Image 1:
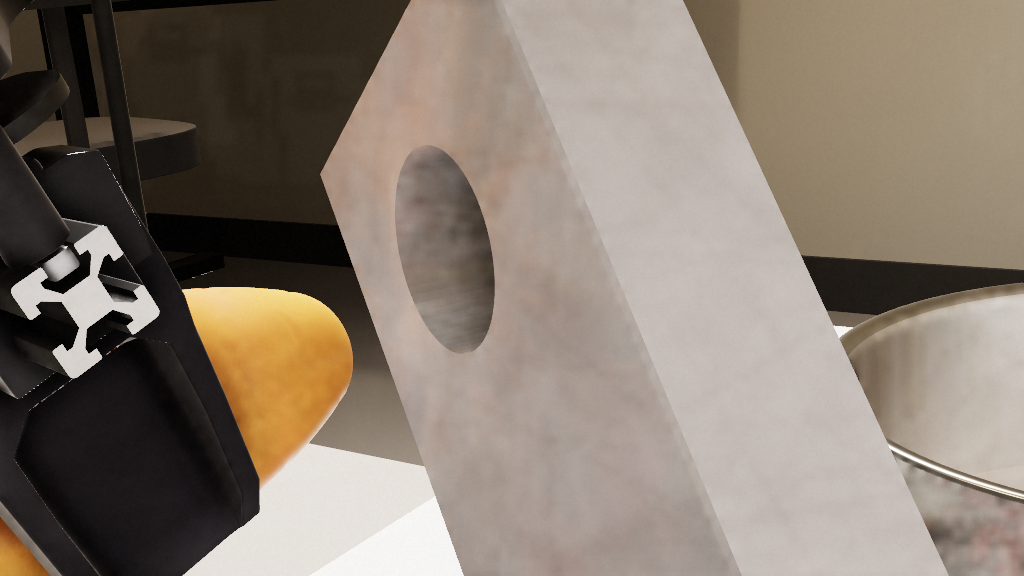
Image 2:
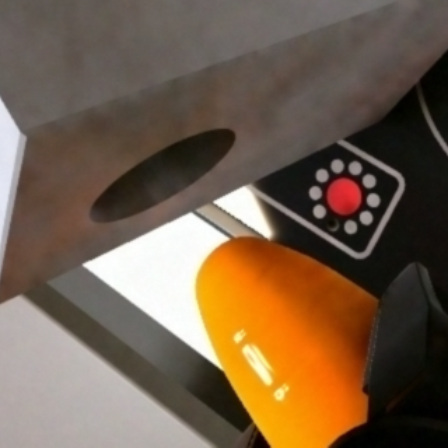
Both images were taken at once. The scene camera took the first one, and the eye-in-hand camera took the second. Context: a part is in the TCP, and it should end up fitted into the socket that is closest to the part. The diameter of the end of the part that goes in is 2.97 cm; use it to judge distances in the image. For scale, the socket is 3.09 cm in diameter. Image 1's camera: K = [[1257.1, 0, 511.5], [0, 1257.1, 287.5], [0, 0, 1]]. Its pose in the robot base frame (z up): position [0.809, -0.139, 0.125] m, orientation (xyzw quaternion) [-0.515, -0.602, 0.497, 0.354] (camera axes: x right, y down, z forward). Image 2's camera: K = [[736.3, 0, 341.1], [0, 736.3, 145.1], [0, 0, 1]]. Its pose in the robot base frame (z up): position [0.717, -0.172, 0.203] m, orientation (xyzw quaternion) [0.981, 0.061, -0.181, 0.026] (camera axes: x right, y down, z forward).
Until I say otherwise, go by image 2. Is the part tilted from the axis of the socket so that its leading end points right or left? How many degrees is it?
12° left
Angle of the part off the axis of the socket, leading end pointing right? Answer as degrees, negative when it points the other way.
-12
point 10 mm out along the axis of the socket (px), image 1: (379, 263)
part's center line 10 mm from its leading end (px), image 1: (280, 362)
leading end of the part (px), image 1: (338, 336)
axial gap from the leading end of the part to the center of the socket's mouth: 14.9 mm
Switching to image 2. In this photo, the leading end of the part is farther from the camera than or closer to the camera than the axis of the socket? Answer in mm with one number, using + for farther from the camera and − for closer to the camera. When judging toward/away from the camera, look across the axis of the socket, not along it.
13.1
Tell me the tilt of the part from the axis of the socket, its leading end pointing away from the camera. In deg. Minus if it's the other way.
-1
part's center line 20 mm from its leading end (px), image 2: (281, 323)
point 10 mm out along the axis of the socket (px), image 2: (192, 220)
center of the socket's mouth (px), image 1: (441, 250)
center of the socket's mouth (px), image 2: (165, 176)
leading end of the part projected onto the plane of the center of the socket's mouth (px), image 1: (428, 315)
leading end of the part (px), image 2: (212, 252)
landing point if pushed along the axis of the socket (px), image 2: (174, 191)
